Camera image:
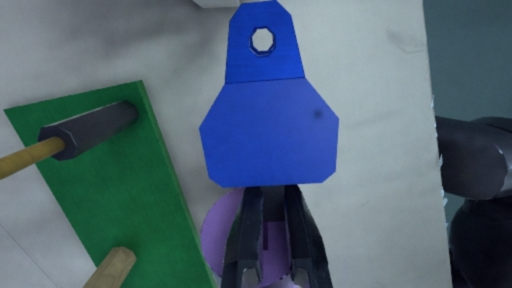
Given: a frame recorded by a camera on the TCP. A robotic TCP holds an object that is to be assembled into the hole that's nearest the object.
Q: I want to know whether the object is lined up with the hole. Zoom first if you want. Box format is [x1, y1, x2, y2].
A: [140, 8, 420, 288]
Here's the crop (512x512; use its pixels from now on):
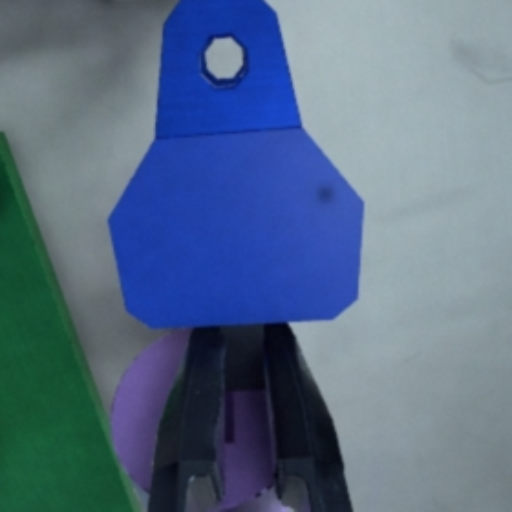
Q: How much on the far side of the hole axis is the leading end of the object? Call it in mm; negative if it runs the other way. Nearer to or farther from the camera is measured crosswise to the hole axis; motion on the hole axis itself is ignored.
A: 6.9
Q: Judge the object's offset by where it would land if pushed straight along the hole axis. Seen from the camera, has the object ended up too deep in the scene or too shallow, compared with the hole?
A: Too deep
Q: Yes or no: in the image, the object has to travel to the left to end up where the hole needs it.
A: Yes
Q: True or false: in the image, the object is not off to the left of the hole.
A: True
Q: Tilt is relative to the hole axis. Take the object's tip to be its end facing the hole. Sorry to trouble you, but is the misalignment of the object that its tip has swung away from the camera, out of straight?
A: No
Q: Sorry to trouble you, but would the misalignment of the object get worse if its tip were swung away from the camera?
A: No
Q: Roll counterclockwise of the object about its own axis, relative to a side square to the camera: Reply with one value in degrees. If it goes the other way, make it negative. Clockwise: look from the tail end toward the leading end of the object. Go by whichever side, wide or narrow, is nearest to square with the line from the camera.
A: -1
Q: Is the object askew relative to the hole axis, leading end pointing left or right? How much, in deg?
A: Left, 1 degree
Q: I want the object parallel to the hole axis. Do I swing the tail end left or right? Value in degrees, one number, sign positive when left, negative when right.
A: 1
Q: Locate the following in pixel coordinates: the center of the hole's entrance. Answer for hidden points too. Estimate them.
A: [208, 399]
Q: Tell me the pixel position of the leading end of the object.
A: [244, 363]
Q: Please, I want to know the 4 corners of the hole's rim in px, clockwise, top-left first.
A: [186, 363], [232, 361], [234, 443], [181, 444]
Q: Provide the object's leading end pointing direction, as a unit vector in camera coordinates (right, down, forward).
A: [0.09, 0.90, 0.43]
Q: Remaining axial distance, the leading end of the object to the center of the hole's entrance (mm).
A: 6.8 mm
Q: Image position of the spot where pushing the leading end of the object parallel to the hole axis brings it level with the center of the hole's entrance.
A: [245, 375]
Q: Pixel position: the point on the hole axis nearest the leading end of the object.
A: [206, 388]
